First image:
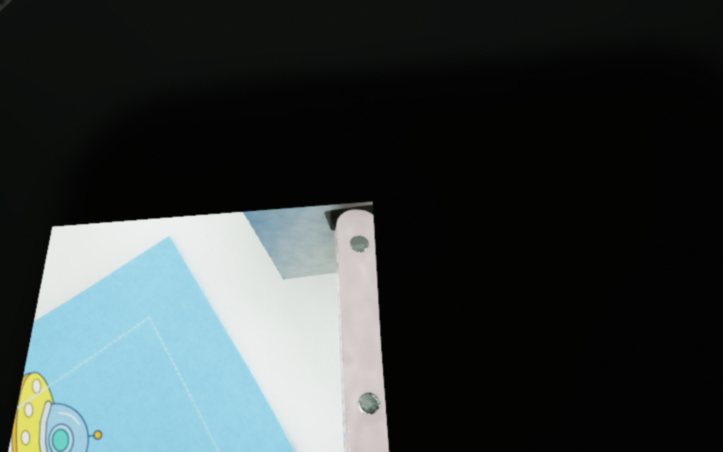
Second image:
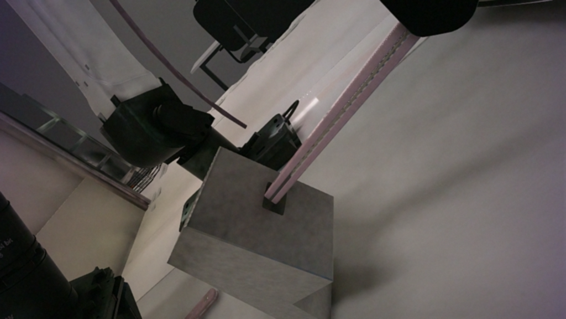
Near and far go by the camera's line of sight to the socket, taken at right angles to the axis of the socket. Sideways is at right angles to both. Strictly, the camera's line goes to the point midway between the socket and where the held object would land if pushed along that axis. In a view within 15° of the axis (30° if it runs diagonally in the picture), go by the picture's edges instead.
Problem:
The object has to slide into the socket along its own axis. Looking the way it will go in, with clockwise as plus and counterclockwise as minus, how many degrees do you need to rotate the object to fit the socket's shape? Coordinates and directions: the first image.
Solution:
-16°
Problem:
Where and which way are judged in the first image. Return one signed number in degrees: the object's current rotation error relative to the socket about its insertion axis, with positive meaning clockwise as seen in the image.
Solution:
16
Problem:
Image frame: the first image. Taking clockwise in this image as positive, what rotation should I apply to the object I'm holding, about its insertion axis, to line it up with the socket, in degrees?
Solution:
-16°
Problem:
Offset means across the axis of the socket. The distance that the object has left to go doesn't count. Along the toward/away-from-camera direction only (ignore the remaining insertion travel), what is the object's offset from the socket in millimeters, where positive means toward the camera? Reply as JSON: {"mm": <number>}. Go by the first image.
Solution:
{"mm": 2.0}
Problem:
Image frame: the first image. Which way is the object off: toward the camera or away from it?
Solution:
Toward the camera, 2.0 mm.
